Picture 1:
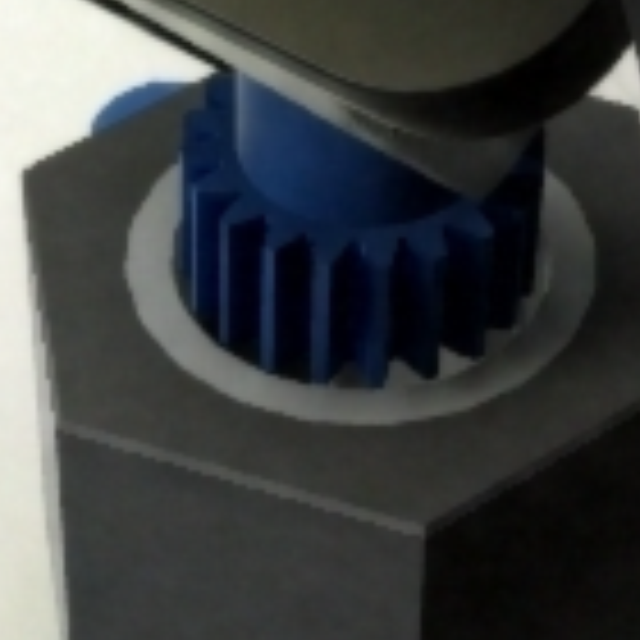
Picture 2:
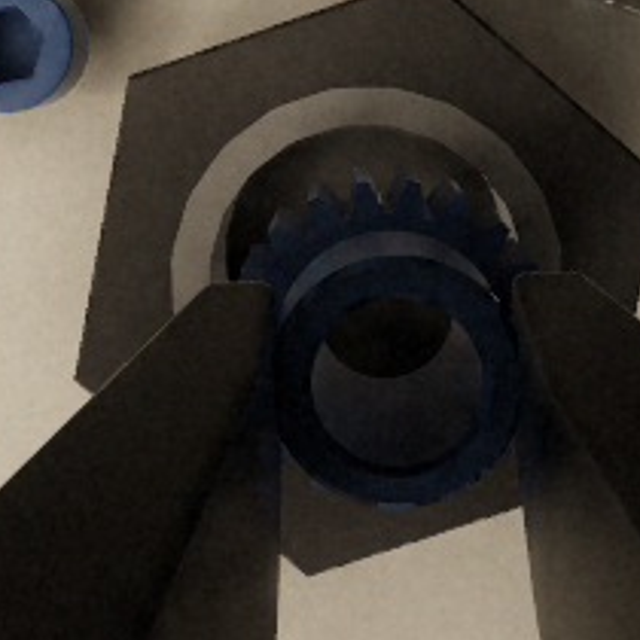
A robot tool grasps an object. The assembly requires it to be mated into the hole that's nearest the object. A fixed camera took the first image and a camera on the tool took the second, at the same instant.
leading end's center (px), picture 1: (357, 262)
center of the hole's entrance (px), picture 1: (359, 256)
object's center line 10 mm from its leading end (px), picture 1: (362, 145)
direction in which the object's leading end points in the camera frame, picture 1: [0.04, 0.69, 0.72]
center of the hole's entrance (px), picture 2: (366, 282)
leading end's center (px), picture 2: (385, 311)
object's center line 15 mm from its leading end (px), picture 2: (393, 361)
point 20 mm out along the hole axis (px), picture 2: (369, 345)
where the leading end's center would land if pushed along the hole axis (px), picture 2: (384, 306)
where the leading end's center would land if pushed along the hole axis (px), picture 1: (356, 281)

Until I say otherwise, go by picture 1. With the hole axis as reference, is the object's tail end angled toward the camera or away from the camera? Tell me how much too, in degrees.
0 deg

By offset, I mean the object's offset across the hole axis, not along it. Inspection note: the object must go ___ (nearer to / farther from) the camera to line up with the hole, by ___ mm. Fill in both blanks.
Farther from, 2.3 mm

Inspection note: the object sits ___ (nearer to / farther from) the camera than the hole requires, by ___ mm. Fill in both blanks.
Nearer to, 2.3 mm

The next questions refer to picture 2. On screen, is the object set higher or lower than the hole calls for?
lower

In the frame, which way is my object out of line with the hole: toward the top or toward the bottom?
bottom

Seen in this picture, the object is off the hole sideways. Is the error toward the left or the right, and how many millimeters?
Toward the right, 1.4 mm

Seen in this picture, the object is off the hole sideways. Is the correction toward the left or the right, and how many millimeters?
Toward the left, 1.4 mm
